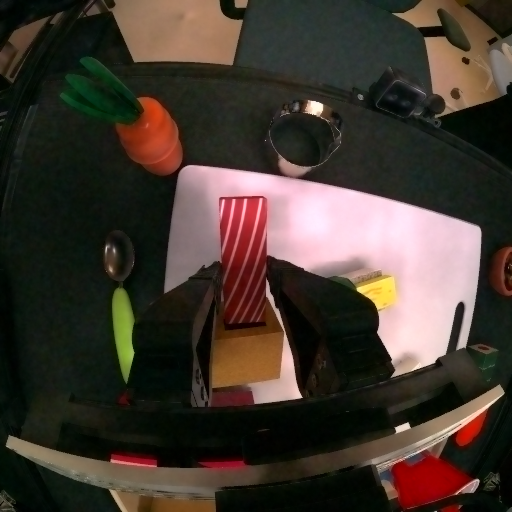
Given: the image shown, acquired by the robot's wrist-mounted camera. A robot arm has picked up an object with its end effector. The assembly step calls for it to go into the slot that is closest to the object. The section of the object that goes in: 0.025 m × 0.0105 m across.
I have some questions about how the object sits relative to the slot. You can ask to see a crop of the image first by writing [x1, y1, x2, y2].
[150, 170, 380, 400]
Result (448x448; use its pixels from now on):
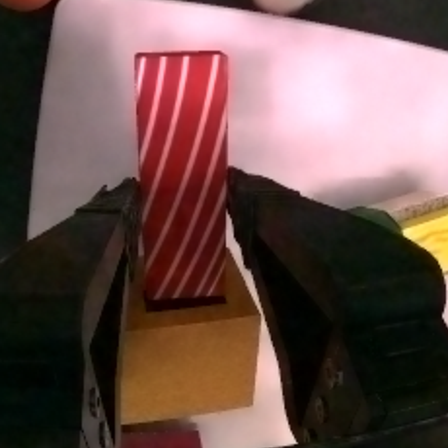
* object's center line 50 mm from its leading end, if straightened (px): [181, 145]
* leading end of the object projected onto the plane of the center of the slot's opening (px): [184, 296]
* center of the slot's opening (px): [184, 297]
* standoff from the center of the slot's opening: 2.6 mm

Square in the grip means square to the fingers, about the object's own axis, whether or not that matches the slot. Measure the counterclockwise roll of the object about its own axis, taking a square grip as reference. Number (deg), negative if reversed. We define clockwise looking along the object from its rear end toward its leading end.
3
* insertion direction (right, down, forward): [0.00, 0.92, 0.39]

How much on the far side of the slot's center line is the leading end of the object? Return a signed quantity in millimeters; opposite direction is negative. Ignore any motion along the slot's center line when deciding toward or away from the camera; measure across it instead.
0.4

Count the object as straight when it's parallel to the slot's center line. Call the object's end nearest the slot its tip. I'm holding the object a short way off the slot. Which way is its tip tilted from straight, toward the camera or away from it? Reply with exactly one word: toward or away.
toward

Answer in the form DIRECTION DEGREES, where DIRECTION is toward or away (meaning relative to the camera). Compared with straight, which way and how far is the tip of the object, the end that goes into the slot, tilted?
toward 2
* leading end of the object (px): [184, 290]
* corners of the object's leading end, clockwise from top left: [145, 284], [219, 278], [225, 295], [147, 302]
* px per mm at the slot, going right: 3.0
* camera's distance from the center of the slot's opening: 16.5 cm
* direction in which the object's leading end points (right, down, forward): [0.00, 0.94, 0.35]
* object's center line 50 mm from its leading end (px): [182, 143]
